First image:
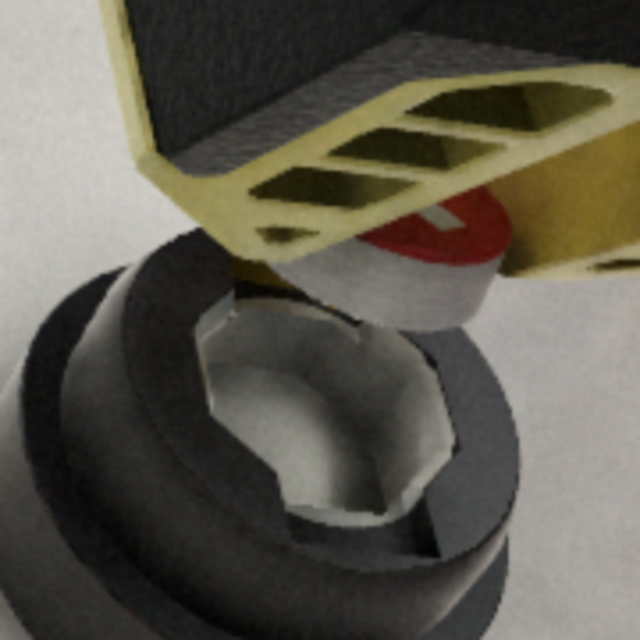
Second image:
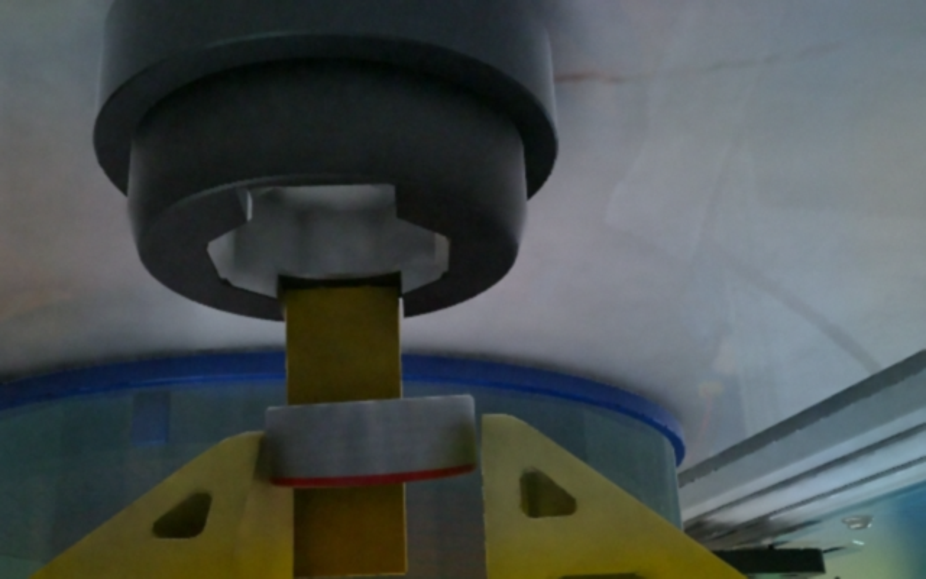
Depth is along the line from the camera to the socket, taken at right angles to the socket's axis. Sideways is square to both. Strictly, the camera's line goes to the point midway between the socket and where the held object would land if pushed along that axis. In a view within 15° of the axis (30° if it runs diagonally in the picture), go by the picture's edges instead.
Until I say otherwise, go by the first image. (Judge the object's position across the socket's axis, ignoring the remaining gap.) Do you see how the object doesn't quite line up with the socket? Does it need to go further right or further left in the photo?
It needs to go further right.
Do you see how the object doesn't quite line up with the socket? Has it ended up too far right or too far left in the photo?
It's ended up too far left.
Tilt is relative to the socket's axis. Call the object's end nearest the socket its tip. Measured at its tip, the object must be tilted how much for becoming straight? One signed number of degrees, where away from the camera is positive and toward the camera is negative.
+12.0°
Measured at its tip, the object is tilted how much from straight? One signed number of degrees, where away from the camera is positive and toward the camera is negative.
-12.0°
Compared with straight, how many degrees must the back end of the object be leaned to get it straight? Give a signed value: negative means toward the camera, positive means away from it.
-12.0°
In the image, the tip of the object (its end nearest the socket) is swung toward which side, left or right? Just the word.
right
